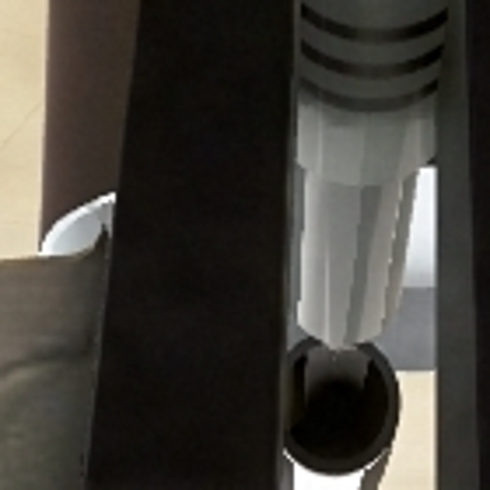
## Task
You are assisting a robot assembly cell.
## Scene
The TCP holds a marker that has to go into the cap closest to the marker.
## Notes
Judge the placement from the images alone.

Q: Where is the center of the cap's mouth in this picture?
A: (334, 399)
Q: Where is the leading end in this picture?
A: (343, 287)
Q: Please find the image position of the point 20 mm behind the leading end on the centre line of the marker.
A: (355, 152)
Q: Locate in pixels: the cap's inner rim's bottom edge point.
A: (334, 460)
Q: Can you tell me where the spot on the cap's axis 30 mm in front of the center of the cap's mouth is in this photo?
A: (349, 305)
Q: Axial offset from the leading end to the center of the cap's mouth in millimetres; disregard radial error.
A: Unclear when looking along the axis: probably 22 to 39 mm. A side view would help.
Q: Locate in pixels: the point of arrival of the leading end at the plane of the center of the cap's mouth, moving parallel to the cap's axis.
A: (327, 402)
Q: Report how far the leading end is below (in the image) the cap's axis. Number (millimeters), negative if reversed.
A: 0.2
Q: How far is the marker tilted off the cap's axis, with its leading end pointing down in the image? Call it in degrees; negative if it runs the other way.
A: 9
